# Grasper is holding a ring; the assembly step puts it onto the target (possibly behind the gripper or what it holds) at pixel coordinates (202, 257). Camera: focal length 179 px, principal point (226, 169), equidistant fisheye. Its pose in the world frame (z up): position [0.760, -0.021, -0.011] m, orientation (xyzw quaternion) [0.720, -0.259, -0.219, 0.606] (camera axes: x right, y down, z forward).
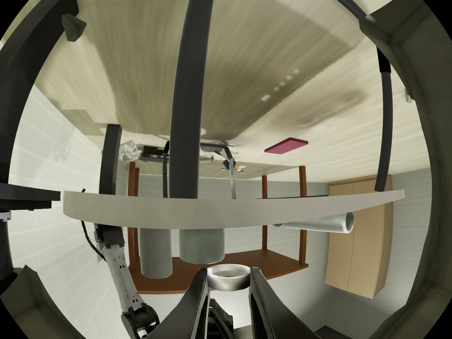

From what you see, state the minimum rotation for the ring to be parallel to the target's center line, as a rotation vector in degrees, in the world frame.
[2, -3, 0]

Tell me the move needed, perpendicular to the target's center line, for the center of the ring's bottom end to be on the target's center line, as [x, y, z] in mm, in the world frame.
[-14.1, 7.1, 0.0]

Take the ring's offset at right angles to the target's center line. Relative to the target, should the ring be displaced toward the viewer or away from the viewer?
Away from the viewer

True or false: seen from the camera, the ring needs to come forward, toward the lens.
False

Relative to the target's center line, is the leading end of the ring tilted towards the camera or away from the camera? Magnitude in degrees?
3° away

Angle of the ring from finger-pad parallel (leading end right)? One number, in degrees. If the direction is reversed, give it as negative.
0

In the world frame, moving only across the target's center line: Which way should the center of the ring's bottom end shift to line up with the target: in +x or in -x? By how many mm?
14.1 mm -x

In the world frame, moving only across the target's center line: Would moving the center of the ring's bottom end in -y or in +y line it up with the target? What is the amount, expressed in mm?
7.1 mm +y
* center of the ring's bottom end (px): (228, 270)
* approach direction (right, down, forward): [0.00, -0.99, 0.17]
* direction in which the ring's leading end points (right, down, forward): [-0.01, -0.97, 0.23]
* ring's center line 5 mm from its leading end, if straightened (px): (228, 277)
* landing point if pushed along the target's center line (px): (228, 259)
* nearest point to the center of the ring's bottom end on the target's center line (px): (202, 267)
